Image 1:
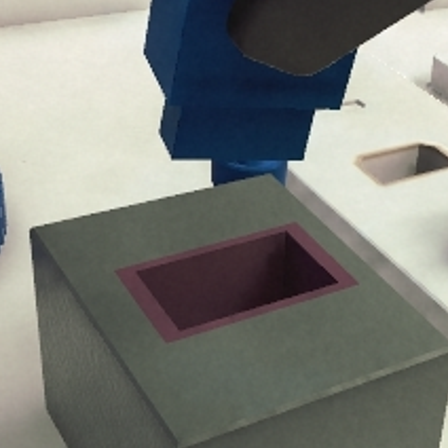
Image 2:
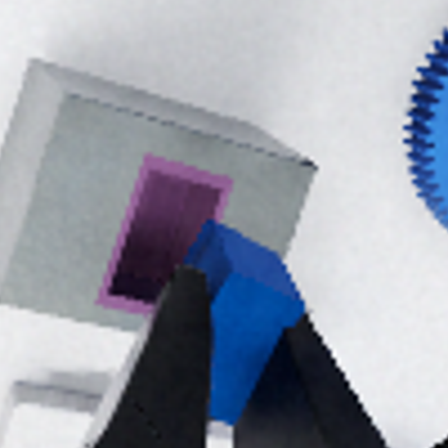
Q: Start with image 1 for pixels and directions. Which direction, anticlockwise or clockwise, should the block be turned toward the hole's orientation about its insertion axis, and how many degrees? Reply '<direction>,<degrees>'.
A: anticlockwise,8
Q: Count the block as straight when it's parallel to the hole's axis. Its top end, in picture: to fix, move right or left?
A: left
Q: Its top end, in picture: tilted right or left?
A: right
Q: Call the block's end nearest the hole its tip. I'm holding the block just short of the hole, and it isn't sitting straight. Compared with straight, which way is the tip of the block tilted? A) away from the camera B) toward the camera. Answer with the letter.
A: A
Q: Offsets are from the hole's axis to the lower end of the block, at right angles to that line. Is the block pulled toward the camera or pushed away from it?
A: pulled
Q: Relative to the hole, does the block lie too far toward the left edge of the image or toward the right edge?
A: It lies too far toward the left edge.
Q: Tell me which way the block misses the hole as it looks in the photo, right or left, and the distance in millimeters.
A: Left, 1 millimeter
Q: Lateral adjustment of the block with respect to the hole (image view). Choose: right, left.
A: Right
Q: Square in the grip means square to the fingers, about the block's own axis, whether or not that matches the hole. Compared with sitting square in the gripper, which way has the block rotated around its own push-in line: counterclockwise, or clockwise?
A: It has rotated clockwise, by 6 degrees.
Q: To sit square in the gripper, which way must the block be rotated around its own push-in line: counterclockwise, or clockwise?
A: It must be rotated counterclockwise, by 6 degrees.
